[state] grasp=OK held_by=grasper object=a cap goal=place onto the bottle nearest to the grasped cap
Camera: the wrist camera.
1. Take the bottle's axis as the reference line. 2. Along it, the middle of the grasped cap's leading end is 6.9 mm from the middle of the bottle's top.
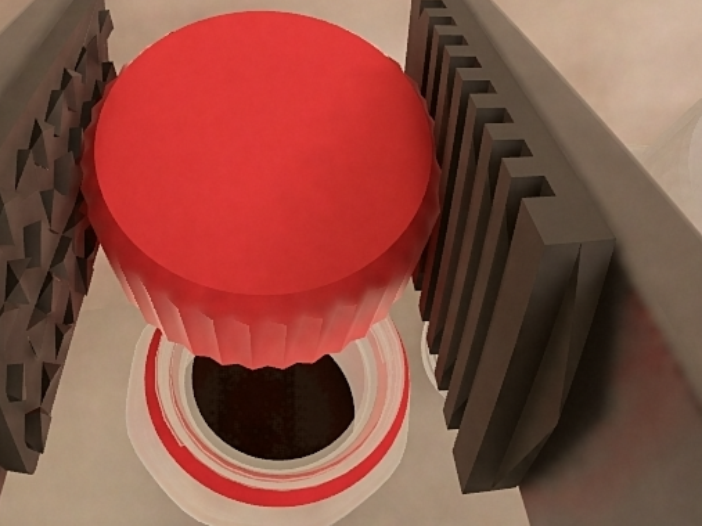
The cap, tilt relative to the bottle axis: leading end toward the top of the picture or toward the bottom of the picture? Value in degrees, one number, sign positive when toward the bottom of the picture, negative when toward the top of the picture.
9.2
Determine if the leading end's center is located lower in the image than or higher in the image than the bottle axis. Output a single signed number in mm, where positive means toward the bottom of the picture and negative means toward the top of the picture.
-14
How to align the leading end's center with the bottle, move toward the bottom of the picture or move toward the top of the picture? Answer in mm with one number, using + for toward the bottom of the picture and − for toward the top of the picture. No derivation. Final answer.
14
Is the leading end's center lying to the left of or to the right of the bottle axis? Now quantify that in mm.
2 mm left
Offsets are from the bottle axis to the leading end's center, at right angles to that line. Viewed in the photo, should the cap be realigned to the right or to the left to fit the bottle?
Right
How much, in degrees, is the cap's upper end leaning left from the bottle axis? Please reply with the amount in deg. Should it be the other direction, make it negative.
0.9
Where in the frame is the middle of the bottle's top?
[281, 369]
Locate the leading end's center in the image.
[263, 224]
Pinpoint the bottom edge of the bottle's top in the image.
[280, 490]
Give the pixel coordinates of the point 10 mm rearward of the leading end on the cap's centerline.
[263, 174]
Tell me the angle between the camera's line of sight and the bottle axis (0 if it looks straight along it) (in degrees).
5.5
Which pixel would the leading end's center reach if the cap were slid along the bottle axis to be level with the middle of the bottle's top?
[262, 242]
